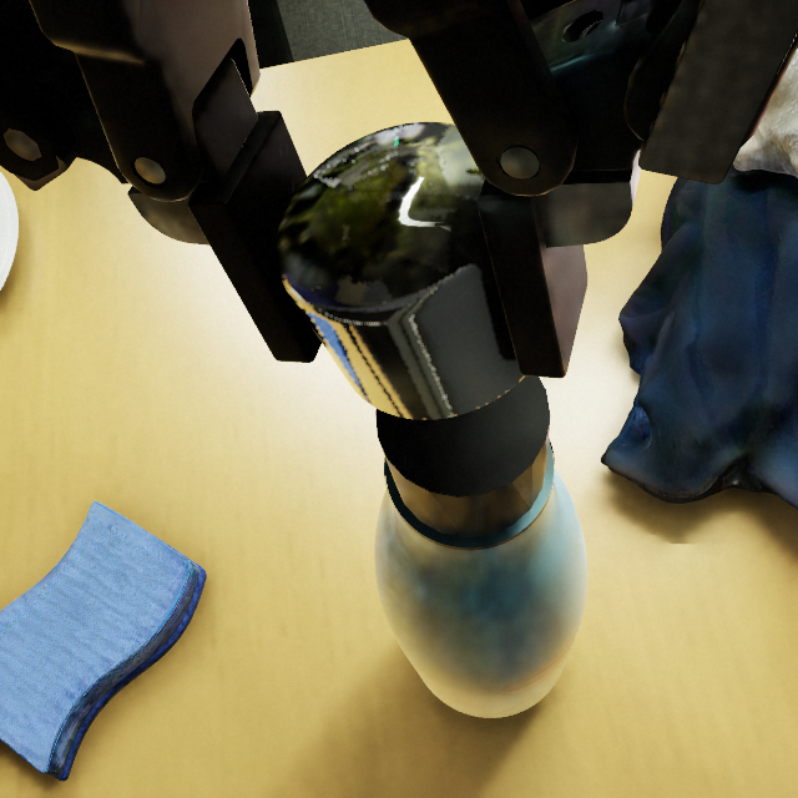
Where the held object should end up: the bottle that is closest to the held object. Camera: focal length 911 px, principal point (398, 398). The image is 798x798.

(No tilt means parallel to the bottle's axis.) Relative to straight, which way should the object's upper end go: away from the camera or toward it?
Its upper end should go toward the camera.
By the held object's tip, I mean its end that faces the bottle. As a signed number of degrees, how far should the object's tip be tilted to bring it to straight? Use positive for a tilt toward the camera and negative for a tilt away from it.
-9°
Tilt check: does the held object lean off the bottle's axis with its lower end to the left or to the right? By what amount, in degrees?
12° right
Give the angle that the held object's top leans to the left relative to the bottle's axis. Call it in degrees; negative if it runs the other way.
12
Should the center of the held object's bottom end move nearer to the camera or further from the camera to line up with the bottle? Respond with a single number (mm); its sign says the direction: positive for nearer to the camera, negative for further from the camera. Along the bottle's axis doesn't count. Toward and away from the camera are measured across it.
7.9
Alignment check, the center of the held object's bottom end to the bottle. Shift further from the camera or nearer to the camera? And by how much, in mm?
7.9 mm nearer
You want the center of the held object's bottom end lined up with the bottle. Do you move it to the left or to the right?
Right
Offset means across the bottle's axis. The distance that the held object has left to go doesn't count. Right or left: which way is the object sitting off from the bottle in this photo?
left
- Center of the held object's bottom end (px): (444, 324)
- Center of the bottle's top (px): (462, 413)
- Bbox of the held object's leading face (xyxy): [341, 238, 555, 421]
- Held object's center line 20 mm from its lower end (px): (408, 251)
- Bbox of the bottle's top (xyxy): [376, 336, 549, 496]
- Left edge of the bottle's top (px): (374, 423)
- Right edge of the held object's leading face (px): (553, 295)
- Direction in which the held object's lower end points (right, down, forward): [0.32, 0.51, 0.80]
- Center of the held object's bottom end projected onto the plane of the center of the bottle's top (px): (451, 377)
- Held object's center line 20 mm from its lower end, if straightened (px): (436, 262)
